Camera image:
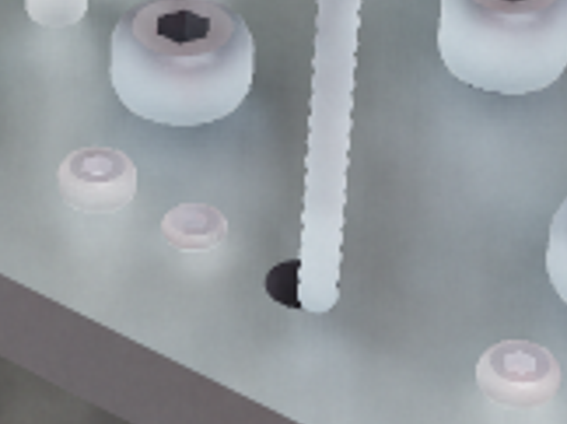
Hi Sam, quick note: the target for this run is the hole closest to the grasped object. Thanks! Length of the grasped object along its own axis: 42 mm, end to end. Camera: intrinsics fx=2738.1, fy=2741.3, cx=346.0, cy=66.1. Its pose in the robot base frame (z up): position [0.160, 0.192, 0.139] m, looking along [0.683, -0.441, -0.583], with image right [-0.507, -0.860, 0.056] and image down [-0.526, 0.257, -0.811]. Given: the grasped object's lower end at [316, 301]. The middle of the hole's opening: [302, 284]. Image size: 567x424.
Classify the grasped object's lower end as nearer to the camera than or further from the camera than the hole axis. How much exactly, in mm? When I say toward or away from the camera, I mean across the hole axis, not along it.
Nearer, 3.9 mm
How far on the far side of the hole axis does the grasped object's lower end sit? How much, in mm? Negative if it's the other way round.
-3.9
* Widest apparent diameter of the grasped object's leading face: 42 px
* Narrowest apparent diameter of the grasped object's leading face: 26 px
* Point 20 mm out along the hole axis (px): [314, 85]
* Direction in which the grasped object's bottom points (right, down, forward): [-0.06, 0.82, 0.57]
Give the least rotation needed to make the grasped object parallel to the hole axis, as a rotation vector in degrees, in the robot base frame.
[-1, -1, 0]
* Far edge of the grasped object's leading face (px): [317, 288]
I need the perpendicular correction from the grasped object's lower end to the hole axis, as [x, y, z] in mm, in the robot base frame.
[4.0, -1.0, 0.0]
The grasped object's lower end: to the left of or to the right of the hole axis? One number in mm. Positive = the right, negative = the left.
1.3
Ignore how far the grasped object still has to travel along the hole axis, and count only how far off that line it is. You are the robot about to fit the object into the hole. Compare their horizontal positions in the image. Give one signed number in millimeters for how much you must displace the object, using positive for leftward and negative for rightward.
+1.3 mm
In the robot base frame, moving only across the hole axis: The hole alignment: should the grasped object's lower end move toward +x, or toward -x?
+x
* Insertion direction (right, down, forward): [-0.06, 0.81, 0.58]
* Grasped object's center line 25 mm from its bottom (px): [335, 42]
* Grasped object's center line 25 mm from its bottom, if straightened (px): [333, 45]
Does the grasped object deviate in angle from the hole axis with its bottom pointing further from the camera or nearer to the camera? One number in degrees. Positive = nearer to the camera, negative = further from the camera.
1
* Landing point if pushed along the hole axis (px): [315, 316]
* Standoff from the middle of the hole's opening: 1.6 mm
